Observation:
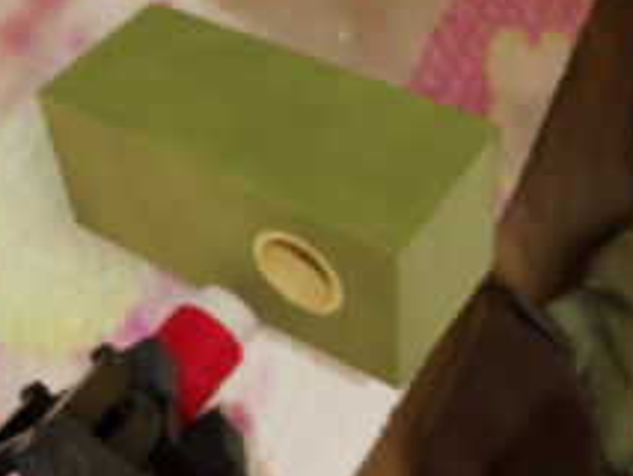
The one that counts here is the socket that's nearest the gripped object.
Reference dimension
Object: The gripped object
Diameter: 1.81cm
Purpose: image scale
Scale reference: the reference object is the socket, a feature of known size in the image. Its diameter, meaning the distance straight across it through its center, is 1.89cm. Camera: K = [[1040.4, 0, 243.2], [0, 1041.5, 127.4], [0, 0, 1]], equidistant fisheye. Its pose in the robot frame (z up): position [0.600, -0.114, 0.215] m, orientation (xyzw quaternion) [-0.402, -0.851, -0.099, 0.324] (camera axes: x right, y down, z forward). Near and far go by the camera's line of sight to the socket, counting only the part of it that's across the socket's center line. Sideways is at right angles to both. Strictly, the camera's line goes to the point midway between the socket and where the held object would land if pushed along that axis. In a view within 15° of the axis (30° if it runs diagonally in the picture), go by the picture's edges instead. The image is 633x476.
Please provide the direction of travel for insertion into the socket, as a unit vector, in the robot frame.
[-0.97, 0.24, 0.00]
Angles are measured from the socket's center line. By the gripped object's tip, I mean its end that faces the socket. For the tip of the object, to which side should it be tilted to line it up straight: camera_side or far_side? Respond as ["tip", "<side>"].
["tip", "far_side"]
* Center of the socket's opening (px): (297, 273)
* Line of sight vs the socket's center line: 60 deg
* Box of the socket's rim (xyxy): [261, 238, 334, 306]
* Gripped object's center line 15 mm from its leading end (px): (188, 358)
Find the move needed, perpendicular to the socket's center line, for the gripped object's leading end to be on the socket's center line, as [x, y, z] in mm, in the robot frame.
[-0.3, -1.3, 12.9]
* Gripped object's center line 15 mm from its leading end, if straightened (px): (188, 354)
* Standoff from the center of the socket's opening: 10.5 mm
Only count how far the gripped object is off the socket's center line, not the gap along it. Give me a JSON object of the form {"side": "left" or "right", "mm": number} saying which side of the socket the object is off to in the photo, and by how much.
{"side": "left", "mm": 5.2}
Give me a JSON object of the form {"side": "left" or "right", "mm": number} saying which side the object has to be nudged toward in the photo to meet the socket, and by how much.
{"side": "right", "mm": 5.2}
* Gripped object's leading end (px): (232, 308)
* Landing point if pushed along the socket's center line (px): (261, 277)
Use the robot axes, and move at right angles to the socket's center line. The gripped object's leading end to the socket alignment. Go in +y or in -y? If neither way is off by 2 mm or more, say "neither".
neither
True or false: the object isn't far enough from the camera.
False
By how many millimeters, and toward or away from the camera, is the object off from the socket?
11.8 mm away from the camera.
